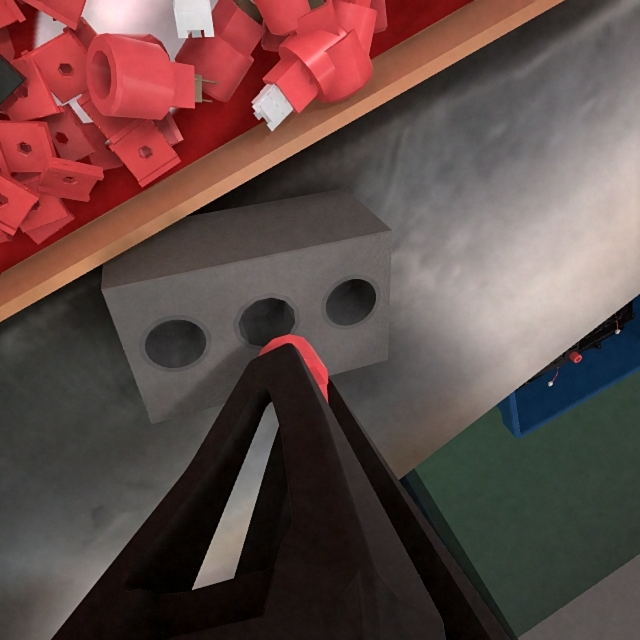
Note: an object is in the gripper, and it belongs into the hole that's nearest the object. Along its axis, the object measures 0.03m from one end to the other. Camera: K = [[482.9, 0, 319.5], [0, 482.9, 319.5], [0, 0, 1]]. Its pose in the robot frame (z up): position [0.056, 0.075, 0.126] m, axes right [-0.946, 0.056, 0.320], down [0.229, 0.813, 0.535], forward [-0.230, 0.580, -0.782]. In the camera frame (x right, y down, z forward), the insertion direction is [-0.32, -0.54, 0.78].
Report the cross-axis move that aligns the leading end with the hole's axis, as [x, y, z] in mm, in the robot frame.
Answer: [1.1, -3.8, 0.0]
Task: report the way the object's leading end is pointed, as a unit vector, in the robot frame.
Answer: [0.06, 0.05, -1.00]
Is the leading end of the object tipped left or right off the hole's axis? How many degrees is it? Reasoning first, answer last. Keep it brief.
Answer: Leading end at (283, 358)
10 mm back along its center line: (295, 377)
If it were straight, that would be at (293, 380)
The difference has a component of 2.7 px right
At about 3.62 px/mm, that's 2.7 / 3.62 = 0.7 mm
Its tail end leans asin(0.7 / 10) = 4° that way, so its leading end points left
=> 4° left
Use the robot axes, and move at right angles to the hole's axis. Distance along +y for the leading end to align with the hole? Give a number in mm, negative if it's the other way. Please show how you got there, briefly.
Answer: Move right ≈ -0.3 mm, along [-0.98, -0.21, 0.00]
Move to the far side ≈ -4.0 mm, along [-0.21, 0.98, 0.00]
y: -0.3 × -0.21 + -4.0 × 0.98 = -3.9 mm
=> -3.9
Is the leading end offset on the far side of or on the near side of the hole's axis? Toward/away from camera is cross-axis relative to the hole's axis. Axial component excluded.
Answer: far side
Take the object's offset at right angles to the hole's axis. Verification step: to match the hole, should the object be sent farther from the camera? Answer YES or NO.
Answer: NO
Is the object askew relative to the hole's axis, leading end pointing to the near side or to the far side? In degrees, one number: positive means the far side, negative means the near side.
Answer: 2
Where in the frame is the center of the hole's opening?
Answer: (267, 322)
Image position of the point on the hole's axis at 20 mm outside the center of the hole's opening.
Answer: (284, 361)
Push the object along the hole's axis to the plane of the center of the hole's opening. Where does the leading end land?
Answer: (272, 331)
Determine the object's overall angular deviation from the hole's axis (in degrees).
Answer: 5
